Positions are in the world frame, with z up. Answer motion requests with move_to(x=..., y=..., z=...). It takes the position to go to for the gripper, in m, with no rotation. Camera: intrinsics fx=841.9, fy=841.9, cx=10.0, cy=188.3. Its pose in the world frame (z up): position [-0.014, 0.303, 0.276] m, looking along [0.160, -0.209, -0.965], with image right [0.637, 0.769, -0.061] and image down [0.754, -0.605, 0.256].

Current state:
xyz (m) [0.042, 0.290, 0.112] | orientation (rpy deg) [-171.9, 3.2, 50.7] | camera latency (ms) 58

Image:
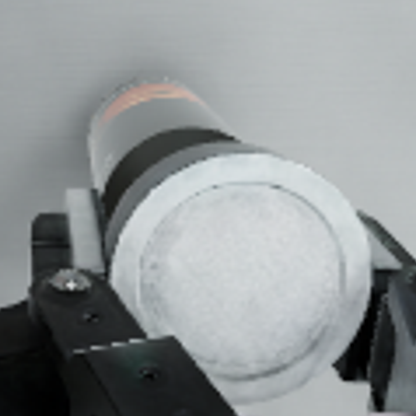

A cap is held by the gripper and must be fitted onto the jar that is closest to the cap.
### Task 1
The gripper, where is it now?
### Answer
[0.042, 0.290, 0.112]
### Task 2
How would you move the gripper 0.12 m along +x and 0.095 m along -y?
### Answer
move_to(x=0.162, y=0.195, z=0.112)
